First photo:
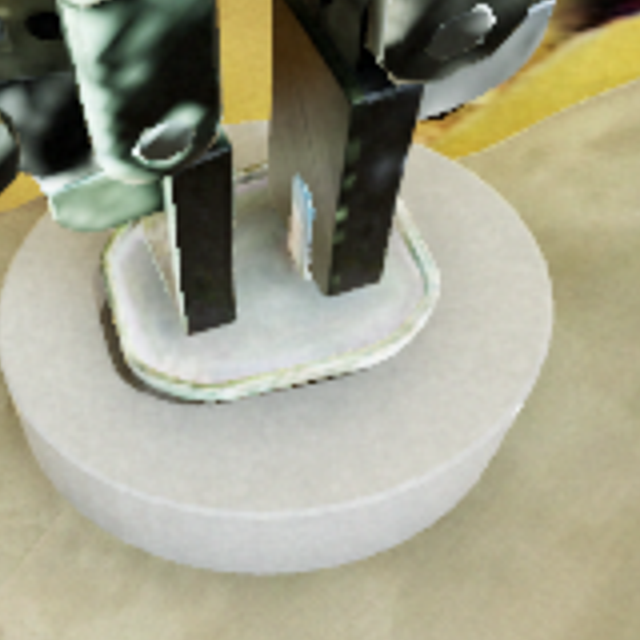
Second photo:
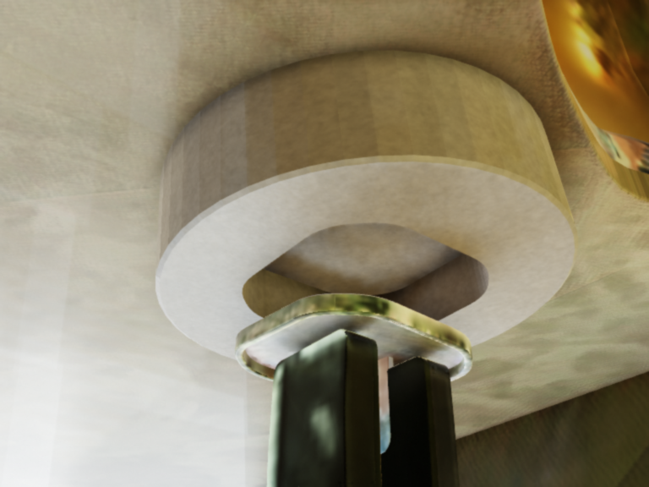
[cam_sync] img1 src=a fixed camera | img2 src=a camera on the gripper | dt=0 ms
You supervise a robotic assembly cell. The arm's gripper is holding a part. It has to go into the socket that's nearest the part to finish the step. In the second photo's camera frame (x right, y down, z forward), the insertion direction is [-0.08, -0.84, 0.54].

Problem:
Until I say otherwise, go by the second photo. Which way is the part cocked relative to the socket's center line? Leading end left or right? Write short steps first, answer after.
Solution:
Leading end at x=354, y=345
10 mm back along its center line: x=354, y=397
If it were straight, that would be at x=360, y=396
The difference has a component of 5.5 px left
At about 5.61 px/mm, that's 5.5 / 5.61 = 1.0 mm
Its tail end leans asin(1.0 / 10) = 6° that way, so its leading end points right
Final answer: Right
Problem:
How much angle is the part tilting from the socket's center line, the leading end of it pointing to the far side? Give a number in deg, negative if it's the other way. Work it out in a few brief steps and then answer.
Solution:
Leading end at x=354, y=345
10 mm back along its center line: x=354, y=397
If it were straight, that would be at x=360, y=396
The difference has a component of 0.3 px to the far side
At about 2.04 px/mm, that's 0.3 / 2.04 = 0.1 mm
Its tail end leans asin(0.1 / 10) = 1° that way, so its leading end points to the near side
Final answer: -1
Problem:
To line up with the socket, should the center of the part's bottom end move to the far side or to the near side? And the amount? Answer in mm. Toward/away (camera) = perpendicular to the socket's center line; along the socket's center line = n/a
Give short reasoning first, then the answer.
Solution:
The second photo: leading end at x=354, y=345, socket at x=367, y=291
The first photo: leading end at x=253, y=280, socket at x=238, y=291
Let g be the gap along the axis, d the offset away from the second photo's camera, and s the offset to the right in the second photo
s ≈ -3.6 mm
In the second photo it looks 9.7 mm out along the axis: 0.88 g + 0.48 d + 0.01 s = 9.7
In the first photo it looks 2.0 mm across the axis (right is positive): 0.9 d + 0.44 s = 2.0
Solving: g = 8.9 mm, d = 4.0 mm
Final answer: 4.0 mm to the near side
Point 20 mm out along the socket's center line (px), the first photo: x=242, y=203
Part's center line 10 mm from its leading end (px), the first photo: x=254, y=240
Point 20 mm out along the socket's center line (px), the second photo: x=380, y=392
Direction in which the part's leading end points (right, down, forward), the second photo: [0.01, -0.85, 0.52]
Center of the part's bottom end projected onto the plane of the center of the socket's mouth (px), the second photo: x=349, y=303
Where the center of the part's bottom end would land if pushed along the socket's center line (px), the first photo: x=251, y=316
